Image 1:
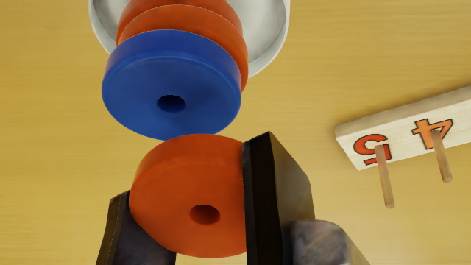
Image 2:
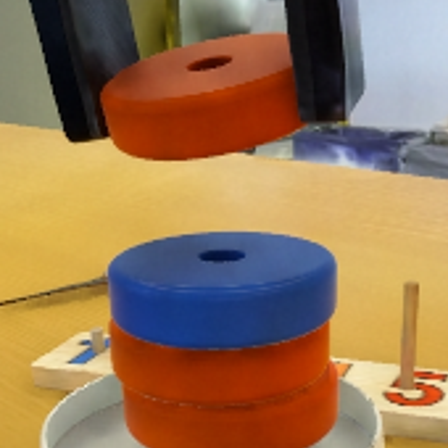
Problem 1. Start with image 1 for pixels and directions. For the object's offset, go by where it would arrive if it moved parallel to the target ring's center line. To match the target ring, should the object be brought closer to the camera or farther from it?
Closer

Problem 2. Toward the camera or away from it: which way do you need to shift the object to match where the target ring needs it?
Toward

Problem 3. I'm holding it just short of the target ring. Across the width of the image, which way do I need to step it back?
To the left.

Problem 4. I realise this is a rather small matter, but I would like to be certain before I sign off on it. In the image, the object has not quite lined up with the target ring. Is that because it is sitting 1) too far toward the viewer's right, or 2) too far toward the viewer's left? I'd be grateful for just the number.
1

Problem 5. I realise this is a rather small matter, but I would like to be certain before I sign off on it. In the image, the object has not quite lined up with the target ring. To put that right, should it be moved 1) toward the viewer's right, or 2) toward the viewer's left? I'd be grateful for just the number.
2

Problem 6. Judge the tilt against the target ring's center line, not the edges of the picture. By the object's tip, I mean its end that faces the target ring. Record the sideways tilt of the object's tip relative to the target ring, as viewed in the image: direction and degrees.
Right, 4°

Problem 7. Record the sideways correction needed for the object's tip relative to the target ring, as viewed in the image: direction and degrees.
Left, 4°

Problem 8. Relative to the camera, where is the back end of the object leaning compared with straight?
Toward the camera

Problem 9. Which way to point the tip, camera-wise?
Toward the camera.

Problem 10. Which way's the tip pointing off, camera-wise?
Away from the camera.
